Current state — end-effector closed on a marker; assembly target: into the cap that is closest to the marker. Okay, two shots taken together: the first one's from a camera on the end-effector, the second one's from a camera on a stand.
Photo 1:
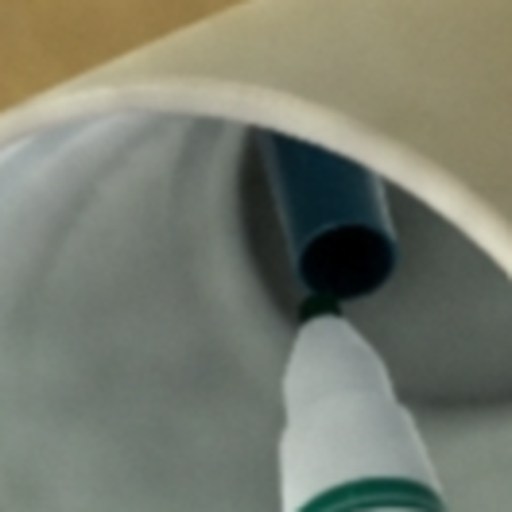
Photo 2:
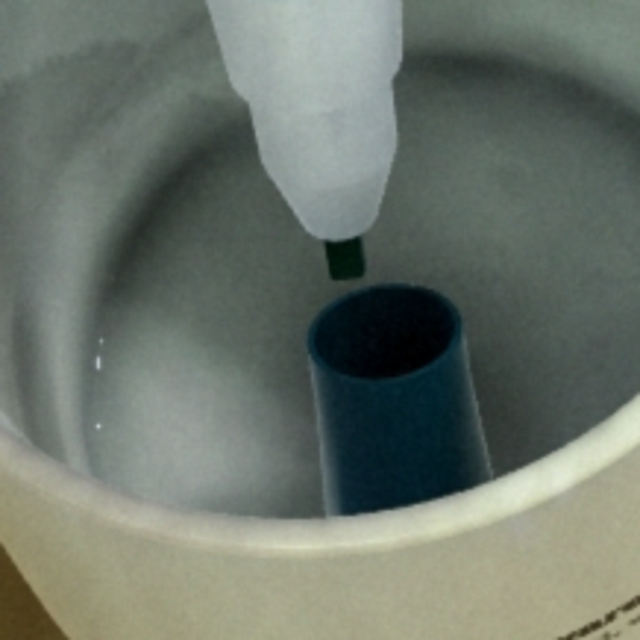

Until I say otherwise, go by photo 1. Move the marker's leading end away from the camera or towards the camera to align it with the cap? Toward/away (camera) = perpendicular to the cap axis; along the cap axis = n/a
Away
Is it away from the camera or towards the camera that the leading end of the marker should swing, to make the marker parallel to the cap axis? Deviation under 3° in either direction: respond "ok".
ok
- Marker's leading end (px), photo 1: (322, 296)
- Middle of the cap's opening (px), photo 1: (346, 262)
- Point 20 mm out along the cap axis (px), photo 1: (371, 363)
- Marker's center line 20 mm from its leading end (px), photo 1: (347, 411)
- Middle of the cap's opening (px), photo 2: (384, 333)
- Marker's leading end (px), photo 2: (350, 278)
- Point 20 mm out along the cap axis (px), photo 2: (357, 160)
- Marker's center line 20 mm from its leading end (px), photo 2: (322, 99)
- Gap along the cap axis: 12.3 mm
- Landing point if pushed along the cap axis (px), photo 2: (367, 383)
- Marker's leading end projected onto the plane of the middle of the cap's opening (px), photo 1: (308, 236)
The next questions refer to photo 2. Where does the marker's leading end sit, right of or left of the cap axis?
Left
